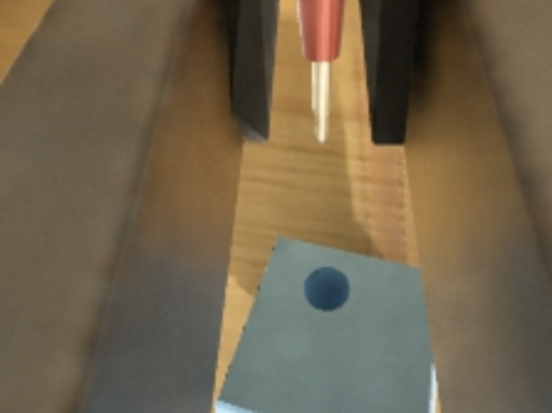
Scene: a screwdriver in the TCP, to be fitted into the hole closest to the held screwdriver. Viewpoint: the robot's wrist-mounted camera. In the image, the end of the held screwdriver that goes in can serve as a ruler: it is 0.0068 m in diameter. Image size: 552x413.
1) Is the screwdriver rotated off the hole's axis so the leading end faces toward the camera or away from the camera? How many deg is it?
Toward, 1°

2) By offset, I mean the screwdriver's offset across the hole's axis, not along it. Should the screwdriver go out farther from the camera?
No

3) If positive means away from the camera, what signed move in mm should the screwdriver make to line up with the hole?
-3.1 mm
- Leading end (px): [322, 144]
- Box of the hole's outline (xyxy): [303, 267, 350, 311]
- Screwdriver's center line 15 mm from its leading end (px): [321, 74]

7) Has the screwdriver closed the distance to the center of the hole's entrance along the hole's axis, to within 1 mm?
No
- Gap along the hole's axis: 31.5 mm
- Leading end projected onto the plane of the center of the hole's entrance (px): [326, 273]
